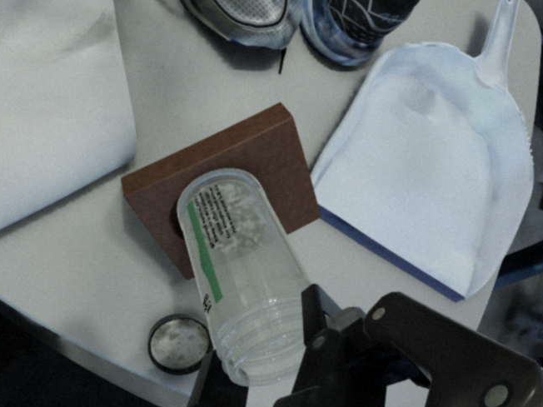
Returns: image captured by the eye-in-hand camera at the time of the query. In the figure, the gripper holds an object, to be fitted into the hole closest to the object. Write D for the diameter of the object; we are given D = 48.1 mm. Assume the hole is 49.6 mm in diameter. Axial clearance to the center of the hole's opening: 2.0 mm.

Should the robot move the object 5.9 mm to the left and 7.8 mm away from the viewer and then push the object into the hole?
No. Swing the object's tail end 2° away from the viewer, pivoting on its leading end. Then make that move, and push it straight in.
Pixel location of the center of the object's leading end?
(219, 202)
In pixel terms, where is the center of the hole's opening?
(212, 213)
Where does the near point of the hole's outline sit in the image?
(200, 182)
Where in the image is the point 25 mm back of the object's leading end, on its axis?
(232, 233)
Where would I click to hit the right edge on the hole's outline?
(253, 196)
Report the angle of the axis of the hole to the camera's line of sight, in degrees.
46°
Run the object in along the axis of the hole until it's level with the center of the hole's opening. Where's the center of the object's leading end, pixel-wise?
(218, 200)
